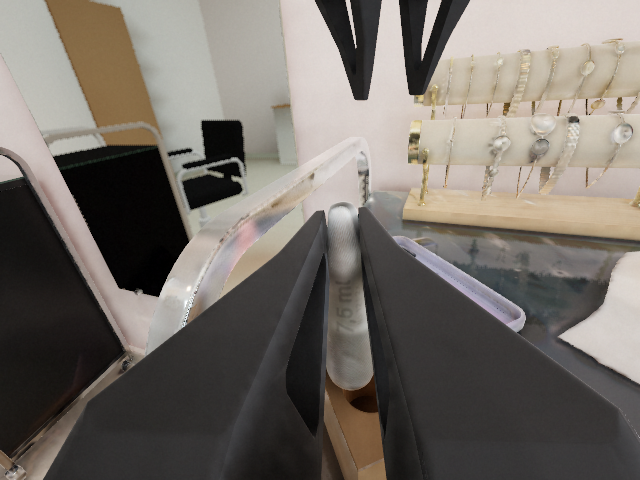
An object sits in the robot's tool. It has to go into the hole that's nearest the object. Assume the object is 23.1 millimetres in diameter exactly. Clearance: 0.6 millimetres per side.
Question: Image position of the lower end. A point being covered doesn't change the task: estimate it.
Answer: [350, 370]

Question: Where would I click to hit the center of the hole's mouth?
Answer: [368, 386]

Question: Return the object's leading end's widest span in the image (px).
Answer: 44 px

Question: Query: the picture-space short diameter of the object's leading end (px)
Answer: 41 px

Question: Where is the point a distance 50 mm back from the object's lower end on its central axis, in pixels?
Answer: [346, 295]

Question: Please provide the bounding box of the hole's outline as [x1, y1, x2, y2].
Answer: [342, 363, 396, 412]

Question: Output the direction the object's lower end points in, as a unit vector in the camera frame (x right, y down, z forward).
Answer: [0.10, 0.82, 0.56]

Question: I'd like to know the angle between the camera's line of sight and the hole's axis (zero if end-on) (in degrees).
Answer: 35.1 deg

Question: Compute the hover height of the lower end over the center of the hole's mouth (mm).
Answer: 1.3 mm

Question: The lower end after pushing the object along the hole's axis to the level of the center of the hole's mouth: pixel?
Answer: [350, 372]

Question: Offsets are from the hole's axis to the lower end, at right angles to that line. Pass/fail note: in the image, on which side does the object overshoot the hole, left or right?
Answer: Left

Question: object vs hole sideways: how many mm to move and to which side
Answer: 8.1 mm, right

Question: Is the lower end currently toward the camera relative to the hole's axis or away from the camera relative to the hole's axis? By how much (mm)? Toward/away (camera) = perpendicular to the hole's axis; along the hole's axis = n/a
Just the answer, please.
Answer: Away, 7.0 mm

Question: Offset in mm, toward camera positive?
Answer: -7.0 mm

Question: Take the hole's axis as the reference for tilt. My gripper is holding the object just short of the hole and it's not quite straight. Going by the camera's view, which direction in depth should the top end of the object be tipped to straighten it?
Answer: Away from the camera

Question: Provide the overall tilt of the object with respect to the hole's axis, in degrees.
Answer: 6.6 deg
